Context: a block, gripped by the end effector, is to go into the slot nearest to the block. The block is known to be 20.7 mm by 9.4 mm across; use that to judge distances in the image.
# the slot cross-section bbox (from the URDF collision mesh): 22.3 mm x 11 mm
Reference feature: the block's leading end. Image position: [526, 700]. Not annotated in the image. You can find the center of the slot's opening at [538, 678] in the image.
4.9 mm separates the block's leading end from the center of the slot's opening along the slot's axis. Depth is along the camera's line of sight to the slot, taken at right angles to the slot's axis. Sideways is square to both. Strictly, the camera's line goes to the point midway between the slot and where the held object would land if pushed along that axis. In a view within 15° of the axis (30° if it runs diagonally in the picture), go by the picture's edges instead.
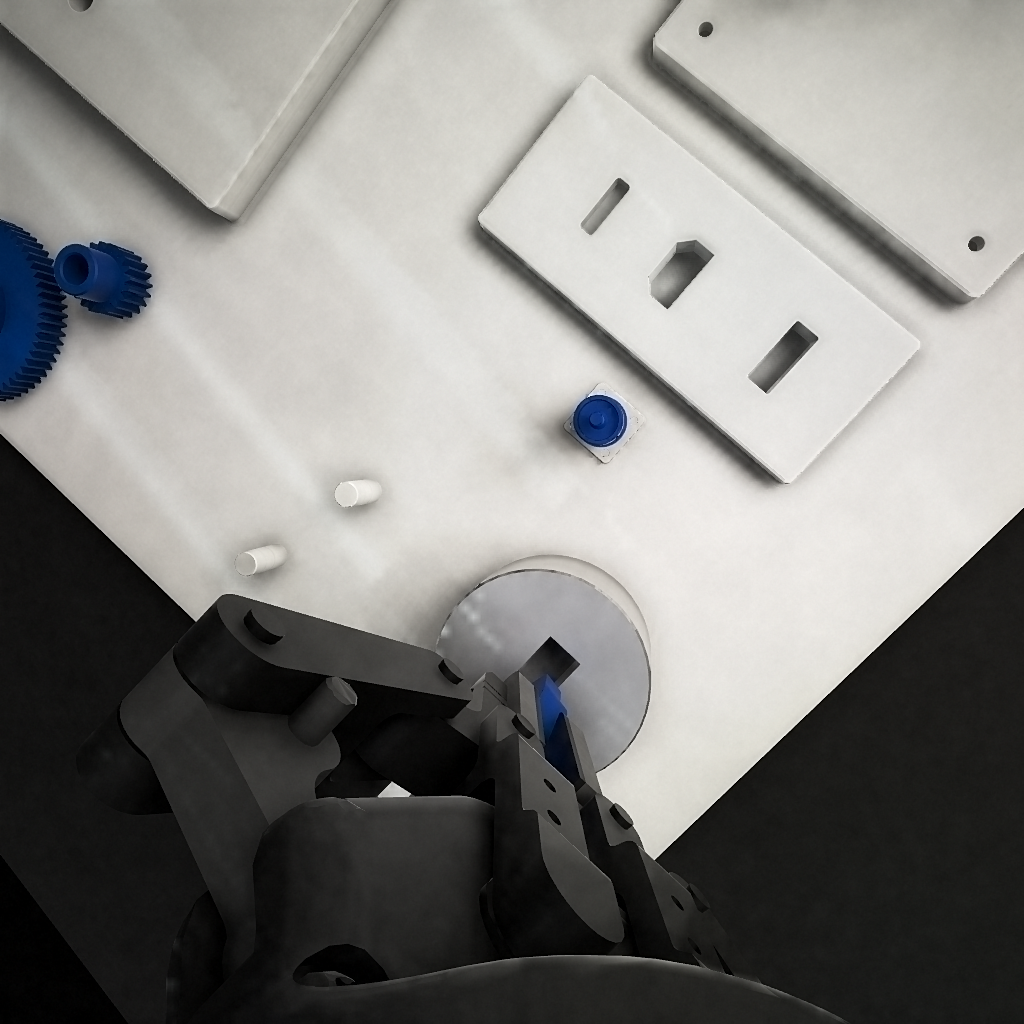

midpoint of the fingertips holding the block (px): [519, 739]
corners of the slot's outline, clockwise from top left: [550, 636], [580, 664], [526, 720], [497, 692]
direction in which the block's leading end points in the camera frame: [0.10, -0.20, 0.97]
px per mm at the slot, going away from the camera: 3.5
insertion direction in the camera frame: [0.19, -0.09, 0.98]
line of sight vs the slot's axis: 20 degrees
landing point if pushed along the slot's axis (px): [529, 694]
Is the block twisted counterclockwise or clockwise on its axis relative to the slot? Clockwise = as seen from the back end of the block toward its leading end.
clockwise
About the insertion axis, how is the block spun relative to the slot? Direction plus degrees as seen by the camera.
CW 13°
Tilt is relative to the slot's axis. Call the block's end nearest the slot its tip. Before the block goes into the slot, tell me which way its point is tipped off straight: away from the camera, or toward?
Toward
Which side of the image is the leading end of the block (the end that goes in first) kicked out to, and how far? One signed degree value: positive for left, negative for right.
7°
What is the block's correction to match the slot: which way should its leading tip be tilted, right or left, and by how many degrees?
Right, 7 degrees
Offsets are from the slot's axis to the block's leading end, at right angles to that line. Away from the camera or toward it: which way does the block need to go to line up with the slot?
toward
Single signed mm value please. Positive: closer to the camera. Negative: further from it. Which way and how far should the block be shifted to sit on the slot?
5
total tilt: 8 degrees
